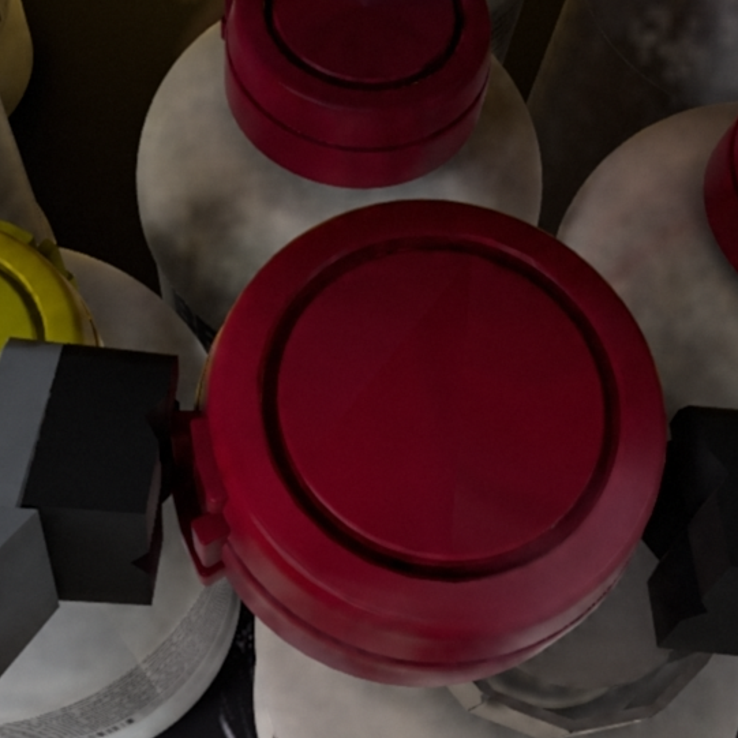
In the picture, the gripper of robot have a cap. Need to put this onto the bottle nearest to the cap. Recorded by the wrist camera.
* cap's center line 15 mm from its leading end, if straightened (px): x=424, y=407
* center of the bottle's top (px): x=574, y=555
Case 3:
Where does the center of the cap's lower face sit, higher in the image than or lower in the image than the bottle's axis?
higher
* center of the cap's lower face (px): x=402, y=459
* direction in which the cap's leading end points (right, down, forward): [-0.10, 0.44, 0.89]
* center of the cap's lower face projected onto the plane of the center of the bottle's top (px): x=375, y=526
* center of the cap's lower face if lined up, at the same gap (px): x=645, y=495
